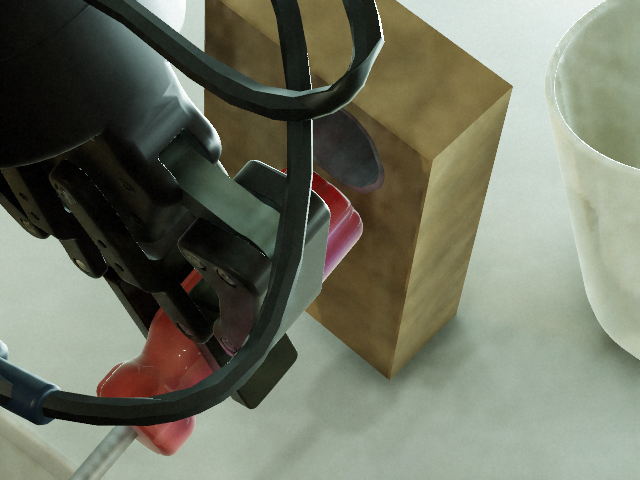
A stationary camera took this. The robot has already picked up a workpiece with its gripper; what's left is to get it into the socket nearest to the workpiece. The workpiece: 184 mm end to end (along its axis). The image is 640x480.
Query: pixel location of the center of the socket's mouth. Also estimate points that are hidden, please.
(335, 141)

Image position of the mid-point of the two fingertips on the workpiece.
(222, 352)

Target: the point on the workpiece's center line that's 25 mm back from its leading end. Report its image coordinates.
(273, 258)

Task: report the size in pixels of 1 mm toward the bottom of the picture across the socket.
3.5

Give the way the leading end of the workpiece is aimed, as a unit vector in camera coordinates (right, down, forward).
[0.63, -0.73, 0.28]

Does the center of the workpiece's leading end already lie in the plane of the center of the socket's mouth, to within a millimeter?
No

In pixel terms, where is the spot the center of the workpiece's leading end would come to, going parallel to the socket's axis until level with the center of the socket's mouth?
(346, 178)

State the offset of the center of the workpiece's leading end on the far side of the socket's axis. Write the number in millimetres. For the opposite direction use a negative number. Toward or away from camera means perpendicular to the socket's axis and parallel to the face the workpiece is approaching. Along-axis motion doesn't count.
10.3

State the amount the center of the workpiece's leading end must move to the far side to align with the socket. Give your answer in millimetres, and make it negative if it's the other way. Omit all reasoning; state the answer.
-10.3

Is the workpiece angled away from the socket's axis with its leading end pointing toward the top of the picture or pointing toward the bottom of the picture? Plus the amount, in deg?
7.1° up

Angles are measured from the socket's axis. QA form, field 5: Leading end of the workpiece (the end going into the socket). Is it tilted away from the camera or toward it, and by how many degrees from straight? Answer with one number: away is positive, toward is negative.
-8.5°

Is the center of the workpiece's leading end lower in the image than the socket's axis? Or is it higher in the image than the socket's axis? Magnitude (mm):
9.9 mm lower

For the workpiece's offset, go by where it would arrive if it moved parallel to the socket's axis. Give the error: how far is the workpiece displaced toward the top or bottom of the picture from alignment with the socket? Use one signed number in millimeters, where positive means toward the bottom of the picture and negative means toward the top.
+9.9 mm
